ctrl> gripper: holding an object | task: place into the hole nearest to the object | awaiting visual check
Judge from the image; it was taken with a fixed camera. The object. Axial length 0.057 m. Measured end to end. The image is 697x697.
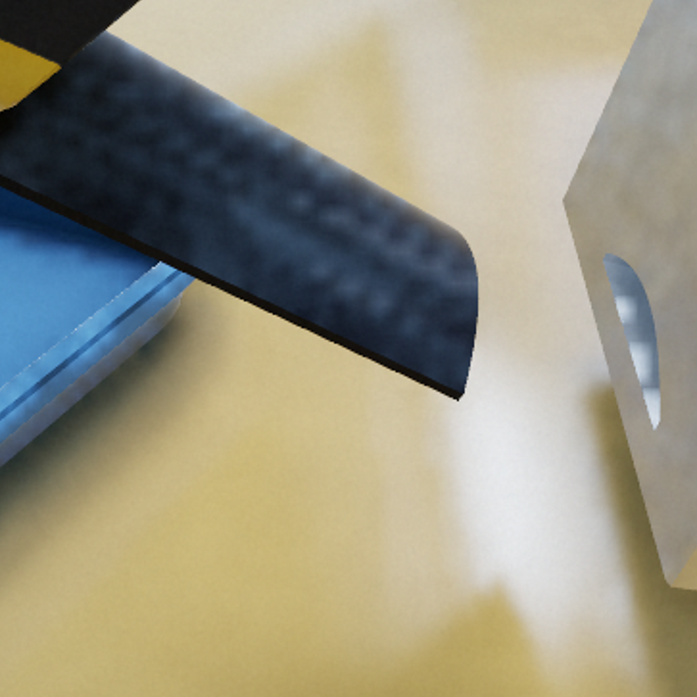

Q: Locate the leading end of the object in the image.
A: (463, 290)
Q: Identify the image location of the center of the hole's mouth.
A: (636, 317)
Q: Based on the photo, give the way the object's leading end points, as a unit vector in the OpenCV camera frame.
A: [0.75, 0.41, 0.52]
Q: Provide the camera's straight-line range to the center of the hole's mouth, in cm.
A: 14.6 cm
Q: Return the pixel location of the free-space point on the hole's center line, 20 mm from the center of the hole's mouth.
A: (495, 282)
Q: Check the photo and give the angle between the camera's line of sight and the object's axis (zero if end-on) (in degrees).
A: 68
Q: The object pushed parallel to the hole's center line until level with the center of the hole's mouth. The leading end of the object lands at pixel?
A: (630, 330)
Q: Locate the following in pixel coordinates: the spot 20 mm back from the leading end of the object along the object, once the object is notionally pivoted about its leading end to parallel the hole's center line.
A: (302, 252)
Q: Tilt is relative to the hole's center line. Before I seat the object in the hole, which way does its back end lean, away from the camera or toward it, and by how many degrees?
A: Toward the camera, by 8 degrees.
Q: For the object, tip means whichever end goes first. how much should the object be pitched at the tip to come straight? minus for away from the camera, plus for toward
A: +8°
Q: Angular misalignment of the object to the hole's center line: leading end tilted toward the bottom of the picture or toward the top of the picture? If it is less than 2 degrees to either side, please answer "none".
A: down
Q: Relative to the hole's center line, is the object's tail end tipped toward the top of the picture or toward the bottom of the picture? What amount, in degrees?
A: 14 degrees up
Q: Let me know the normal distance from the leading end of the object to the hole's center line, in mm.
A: 2.1
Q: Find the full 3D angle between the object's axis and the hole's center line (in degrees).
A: 16
